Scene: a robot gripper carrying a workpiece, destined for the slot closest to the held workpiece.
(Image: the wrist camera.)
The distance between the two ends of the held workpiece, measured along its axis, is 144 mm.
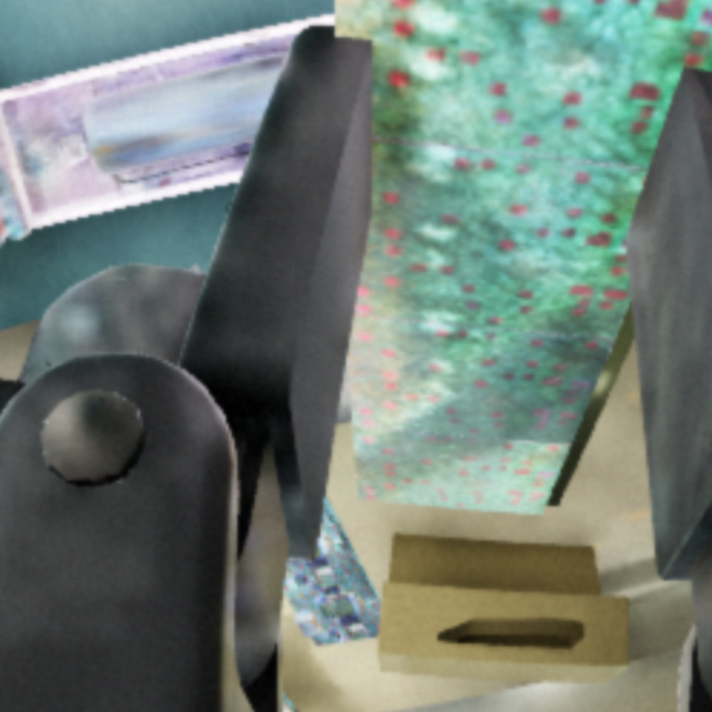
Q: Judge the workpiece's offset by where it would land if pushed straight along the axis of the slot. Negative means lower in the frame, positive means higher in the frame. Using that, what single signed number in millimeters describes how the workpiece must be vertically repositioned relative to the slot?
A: -4.3 mm

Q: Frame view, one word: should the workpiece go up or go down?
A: down

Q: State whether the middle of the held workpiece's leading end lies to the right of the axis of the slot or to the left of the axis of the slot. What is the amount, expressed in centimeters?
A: 1.84 cm left

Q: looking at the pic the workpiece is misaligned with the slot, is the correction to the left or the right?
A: to the right

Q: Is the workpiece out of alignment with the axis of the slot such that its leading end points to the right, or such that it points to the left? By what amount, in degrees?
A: 0°

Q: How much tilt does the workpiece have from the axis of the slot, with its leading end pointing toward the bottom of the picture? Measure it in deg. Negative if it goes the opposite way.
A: +1

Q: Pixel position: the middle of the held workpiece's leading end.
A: (459, 498)

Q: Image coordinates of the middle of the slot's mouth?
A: (511, 631)

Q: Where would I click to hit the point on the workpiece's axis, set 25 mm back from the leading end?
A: (471, 435)

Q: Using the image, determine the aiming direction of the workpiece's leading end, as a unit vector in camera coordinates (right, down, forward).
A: [-0.14, 0.61, 0.78]

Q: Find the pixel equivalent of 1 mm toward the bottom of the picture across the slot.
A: 3.7

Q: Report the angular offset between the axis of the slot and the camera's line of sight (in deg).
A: 14

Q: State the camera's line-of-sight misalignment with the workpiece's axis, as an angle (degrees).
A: 22

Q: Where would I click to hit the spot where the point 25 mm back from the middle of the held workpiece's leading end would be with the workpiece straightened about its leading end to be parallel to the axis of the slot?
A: (470, 438)

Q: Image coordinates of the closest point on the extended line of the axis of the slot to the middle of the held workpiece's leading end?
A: (568, 527)

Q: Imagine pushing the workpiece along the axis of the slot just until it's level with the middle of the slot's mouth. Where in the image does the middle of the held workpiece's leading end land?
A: (439, 611)
